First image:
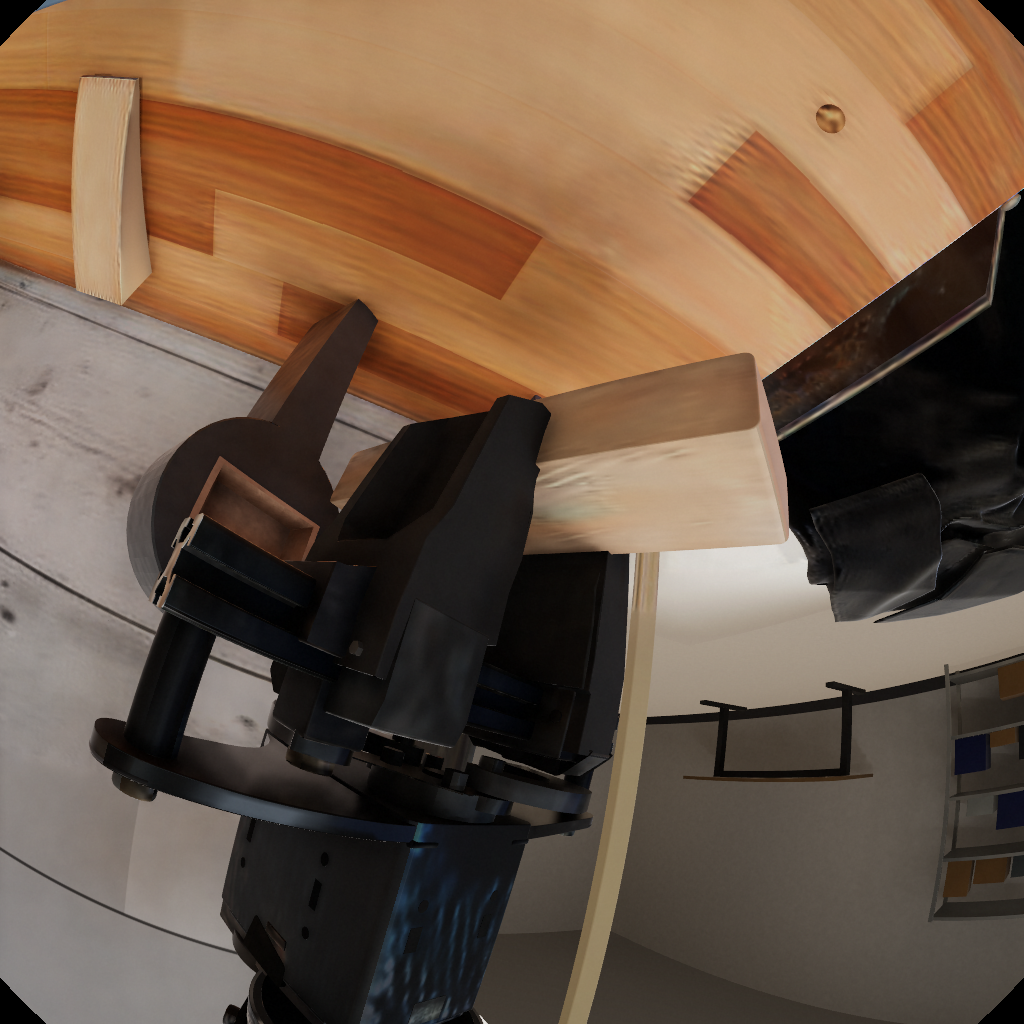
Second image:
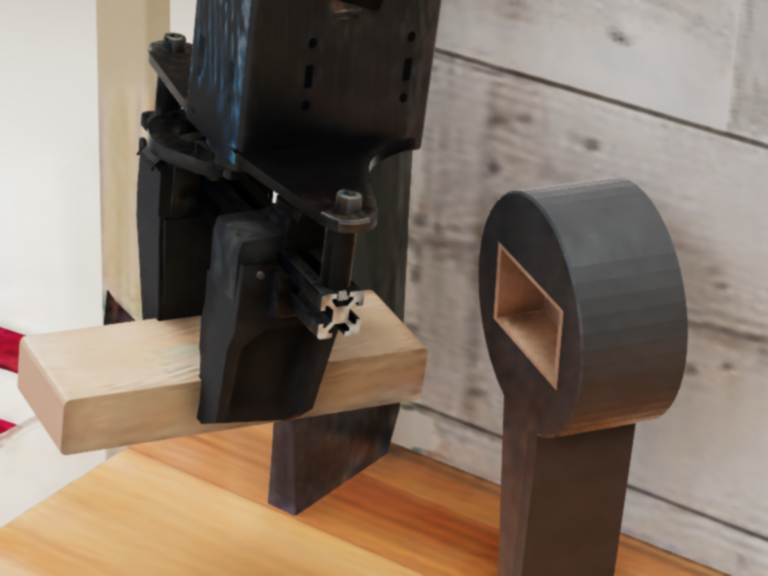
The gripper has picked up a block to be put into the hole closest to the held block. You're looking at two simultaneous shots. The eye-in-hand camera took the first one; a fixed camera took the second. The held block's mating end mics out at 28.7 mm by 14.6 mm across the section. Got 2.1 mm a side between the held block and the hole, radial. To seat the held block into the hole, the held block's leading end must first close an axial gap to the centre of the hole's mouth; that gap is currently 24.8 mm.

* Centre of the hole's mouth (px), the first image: (257,528)
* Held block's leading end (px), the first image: (381,509)
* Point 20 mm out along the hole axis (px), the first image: (299,521)
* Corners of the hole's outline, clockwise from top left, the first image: (223,463), (314,527), (291,587), (191,529)
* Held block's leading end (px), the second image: (398,343)
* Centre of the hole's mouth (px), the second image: (527,314)
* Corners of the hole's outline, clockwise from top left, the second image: (501,248), (559,311), (553,382), (496,317)
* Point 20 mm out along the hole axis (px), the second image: (448,326)
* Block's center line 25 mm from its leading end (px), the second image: (304,357)
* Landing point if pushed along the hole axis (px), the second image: (492,328)
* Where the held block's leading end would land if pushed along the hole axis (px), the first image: (323,517)

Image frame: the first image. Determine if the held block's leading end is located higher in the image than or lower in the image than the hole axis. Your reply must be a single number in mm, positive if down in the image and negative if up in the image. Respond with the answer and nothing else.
0

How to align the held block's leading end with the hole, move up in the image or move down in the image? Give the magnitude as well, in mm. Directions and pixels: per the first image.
0 mm

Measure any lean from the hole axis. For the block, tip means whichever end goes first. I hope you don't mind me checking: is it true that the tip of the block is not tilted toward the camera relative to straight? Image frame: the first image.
Yes

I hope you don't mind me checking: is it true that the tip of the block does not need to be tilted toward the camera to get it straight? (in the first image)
No

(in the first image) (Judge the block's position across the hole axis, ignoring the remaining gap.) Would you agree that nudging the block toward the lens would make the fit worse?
No

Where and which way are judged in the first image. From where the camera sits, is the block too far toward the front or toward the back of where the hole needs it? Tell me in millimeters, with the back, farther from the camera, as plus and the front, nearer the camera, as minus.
+23 mm

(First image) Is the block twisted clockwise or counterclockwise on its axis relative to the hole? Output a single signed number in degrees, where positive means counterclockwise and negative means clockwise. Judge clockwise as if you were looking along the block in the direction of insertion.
-2

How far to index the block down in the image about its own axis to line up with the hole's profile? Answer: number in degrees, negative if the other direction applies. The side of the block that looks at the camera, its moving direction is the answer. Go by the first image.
2
